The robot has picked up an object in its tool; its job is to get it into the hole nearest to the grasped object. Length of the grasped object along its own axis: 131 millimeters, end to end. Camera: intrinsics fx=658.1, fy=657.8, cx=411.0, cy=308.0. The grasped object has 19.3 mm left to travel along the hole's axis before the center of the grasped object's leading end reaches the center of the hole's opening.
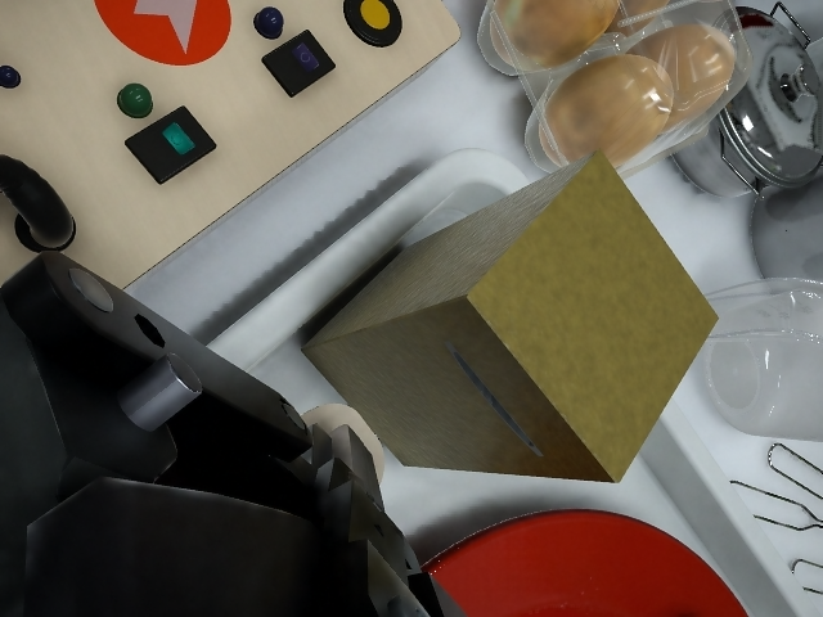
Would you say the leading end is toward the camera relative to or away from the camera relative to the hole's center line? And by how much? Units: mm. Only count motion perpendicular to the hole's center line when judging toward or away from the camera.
21 mm away
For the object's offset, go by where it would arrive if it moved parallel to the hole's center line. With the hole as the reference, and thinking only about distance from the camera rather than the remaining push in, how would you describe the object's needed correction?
Closer to the camera
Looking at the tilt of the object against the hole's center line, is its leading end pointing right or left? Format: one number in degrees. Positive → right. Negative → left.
3
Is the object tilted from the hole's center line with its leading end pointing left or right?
Right
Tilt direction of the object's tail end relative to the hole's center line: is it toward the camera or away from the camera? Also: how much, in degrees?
4° toward
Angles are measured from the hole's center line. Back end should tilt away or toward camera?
away
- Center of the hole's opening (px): [492, 400]
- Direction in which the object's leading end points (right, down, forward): [0.63, -0.57, 0.53]
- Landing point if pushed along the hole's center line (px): [411, 376]
